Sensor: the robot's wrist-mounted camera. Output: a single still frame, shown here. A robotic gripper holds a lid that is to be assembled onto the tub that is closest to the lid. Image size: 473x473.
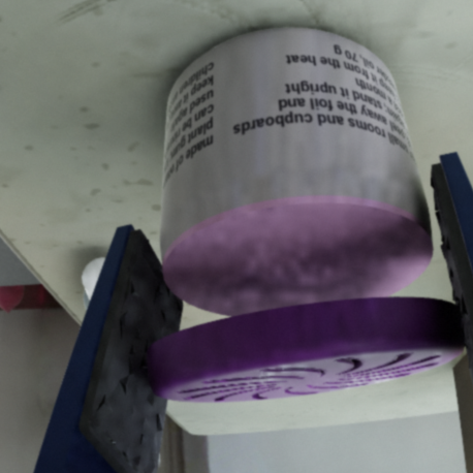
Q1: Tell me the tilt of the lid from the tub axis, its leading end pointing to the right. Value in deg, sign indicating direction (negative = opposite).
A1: -2
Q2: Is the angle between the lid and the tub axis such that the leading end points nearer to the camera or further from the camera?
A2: nearer
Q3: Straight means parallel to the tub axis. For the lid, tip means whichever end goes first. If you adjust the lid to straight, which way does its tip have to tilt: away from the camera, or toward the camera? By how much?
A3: Away from the camera, 8 degrees
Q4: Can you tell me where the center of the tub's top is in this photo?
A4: (299, 272)
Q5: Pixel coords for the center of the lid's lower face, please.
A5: (304, 340)
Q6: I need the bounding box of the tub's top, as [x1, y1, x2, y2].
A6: [165, 204, 433, 319]
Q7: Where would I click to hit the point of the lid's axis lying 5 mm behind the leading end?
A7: (307, 365)
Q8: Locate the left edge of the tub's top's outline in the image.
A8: (165, 285)
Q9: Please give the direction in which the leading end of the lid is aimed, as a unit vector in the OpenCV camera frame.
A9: [-0.13, -0.93, 0.34]
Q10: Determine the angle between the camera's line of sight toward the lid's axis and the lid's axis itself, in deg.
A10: 80°
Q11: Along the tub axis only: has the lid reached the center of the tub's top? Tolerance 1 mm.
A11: no
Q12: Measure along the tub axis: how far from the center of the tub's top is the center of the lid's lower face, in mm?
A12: 15.1 mm
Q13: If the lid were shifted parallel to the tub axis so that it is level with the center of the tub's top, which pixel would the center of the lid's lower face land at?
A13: (297, 271)
